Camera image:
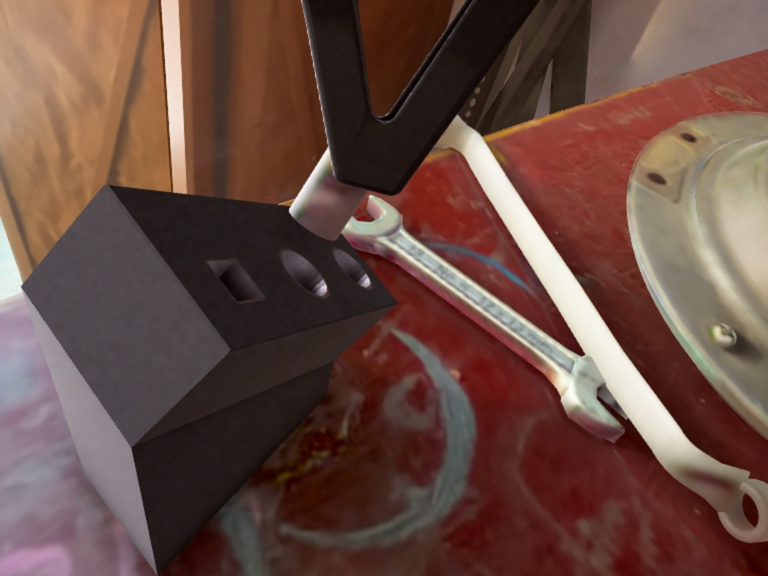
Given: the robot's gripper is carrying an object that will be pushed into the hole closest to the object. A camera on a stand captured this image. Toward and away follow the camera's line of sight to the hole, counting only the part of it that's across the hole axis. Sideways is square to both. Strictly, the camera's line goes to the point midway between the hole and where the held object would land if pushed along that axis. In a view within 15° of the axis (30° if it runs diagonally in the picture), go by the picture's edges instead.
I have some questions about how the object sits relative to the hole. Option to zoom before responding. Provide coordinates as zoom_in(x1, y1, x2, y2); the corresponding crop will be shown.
zoom_in(220, 160, 400, 340)
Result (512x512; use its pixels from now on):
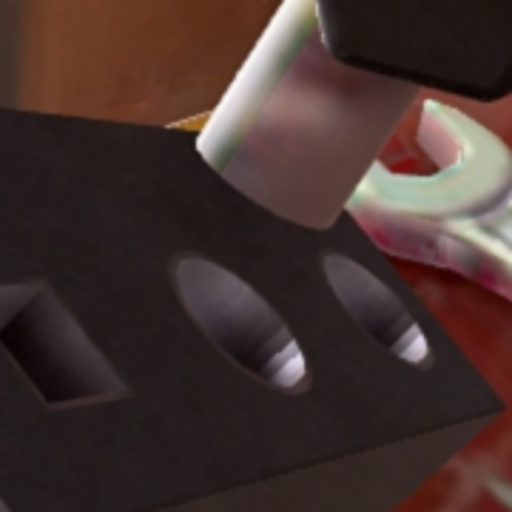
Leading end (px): (264,182)
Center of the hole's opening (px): (242,321)
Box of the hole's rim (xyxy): [176, 258, 304, 386]
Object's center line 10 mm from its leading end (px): (328,83)
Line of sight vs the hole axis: 68.1 deg
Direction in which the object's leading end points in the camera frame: [-0.56, 0.77, 0.30]
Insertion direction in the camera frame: [-0.70, 0.64, 0.30]
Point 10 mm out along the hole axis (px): (324,241)
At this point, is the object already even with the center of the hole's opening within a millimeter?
No
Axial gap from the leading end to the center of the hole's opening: 8.5 mm
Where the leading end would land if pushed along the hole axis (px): (197,249)
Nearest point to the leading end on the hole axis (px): (311,253)
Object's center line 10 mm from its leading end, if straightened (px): (346,99)
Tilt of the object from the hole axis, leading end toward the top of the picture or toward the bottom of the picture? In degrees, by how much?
11.2 deg down
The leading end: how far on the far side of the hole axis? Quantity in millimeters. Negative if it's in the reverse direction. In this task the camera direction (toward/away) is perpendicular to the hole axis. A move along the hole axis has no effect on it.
4.4
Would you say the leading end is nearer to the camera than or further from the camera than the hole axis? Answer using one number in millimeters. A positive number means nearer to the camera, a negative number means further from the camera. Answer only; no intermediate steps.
-4.4
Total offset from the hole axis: 8.1 mm
